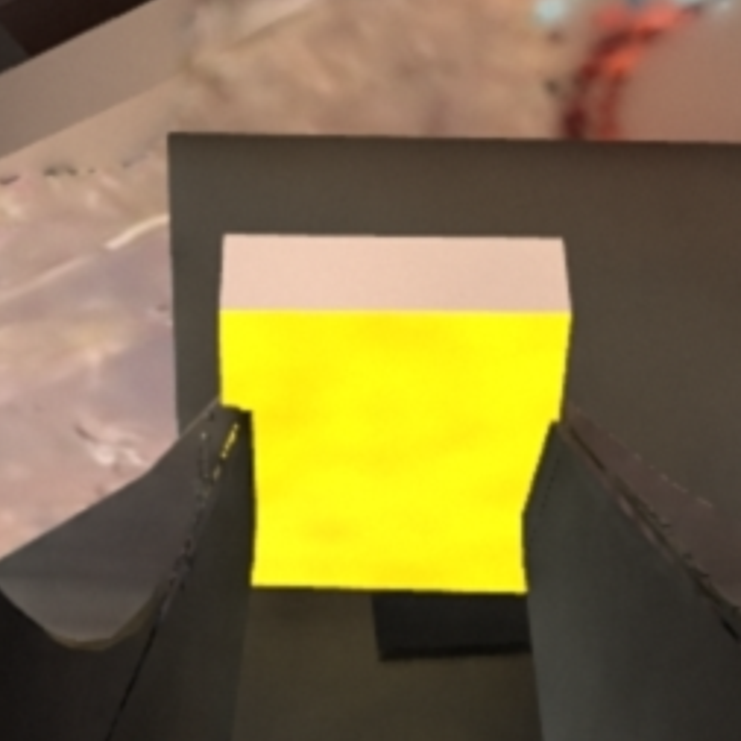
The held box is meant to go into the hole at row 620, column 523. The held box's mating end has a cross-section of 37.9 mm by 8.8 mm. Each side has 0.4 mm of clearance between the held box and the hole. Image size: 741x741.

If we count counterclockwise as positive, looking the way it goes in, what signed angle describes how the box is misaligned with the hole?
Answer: -5°

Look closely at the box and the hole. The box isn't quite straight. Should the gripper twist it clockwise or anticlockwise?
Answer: anticlockwise

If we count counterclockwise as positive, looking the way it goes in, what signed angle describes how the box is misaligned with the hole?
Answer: -5°

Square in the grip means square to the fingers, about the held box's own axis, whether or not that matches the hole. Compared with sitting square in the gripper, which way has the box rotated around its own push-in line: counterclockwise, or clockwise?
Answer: It has rotated counterclockwise, by 2 degrees.

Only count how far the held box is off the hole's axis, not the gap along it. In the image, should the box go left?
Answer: No
